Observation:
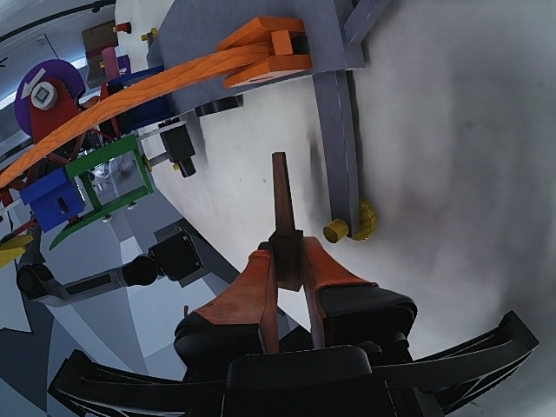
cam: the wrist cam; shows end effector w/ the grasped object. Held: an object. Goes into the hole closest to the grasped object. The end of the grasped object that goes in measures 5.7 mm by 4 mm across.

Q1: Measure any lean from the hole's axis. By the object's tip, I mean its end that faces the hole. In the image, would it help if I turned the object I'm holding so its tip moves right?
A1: No
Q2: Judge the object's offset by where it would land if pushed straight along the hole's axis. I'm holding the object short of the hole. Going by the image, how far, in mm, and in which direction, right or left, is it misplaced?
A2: 1 mm, right
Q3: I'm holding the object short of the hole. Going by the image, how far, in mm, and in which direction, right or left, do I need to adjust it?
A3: 1 mm, left
